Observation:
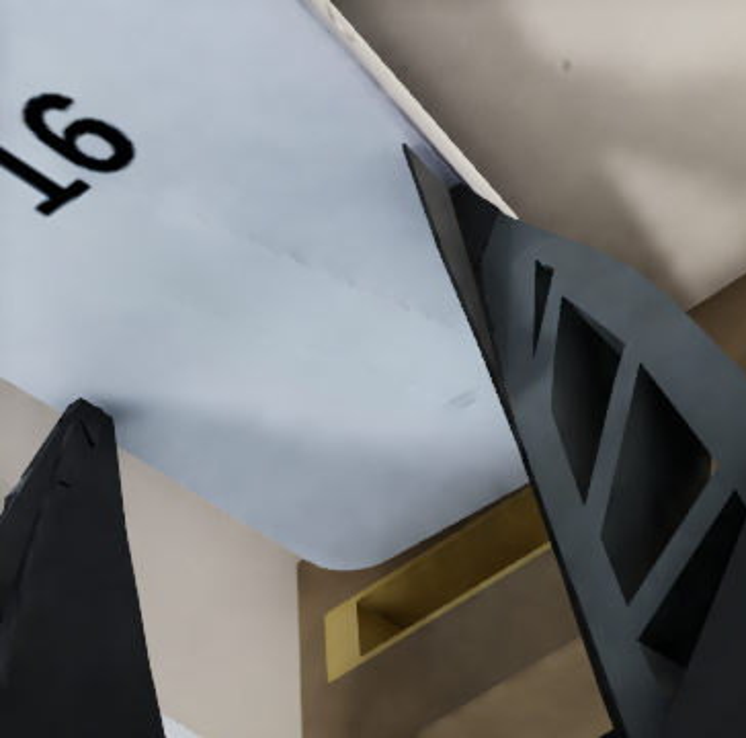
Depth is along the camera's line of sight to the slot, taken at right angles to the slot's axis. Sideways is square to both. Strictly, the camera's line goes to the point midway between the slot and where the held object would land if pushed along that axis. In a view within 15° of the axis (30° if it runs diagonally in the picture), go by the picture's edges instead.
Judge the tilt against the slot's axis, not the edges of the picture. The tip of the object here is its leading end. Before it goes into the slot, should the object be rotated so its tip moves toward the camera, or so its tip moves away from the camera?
It should be rotated so its tip moves toward the camera.
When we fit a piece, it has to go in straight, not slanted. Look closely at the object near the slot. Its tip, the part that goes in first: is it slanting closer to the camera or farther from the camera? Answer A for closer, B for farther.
B
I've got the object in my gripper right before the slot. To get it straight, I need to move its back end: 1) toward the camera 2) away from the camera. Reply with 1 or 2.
2
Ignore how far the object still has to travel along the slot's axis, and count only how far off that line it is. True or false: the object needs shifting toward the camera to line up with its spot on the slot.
True
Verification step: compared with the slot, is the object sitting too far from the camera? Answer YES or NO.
YES
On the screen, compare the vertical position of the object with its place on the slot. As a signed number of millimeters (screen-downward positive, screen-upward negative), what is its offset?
-5 mm
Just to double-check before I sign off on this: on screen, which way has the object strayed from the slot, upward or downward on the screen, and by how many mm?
Upward, 5 mm
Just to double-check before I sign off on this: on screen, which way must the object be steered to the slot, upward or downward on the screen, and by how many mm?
Downward, 5 mm
